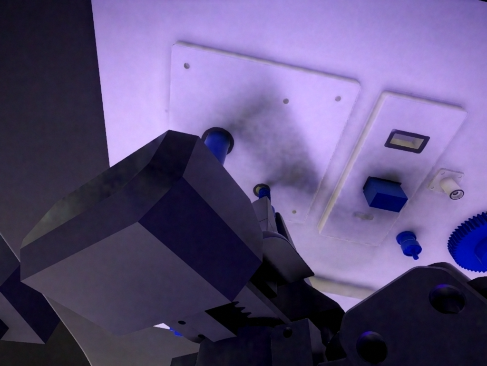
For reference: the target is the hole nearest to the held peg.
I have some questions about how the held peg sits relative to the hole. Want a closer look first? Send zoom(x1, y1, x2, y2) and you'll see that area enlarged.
zoom(200, 130, 300, 230)
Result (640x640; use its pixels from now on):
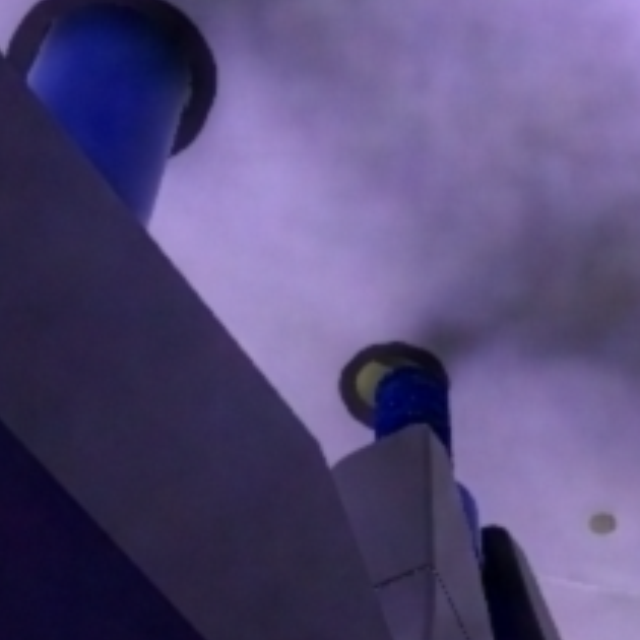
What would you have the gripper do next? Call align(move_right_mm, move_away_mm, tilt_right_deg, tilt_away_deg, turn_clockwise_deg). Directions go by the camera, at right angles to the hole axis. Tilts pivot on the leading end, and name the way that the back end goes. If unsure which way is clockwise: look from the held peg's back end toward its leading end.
align(-2.1, 3.5, -3, -1, 0)
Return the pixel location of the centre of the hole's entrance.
x=393, y=387
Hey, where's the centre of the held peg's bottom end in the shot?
x=411, y=393
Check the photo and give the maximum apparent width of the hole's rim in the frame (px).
77
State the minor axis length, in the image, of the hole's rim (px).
60
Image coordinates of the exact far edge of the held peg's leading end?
x=409, y=422
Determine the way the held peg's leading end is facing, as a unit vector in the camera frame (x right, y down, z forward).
[0.04, -0.59, 0.80]
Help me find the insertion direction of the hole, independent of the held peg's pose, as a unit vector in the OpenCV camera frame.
[0.09, -0.57, 0.81]
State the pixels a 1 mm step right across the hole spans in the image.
8.7
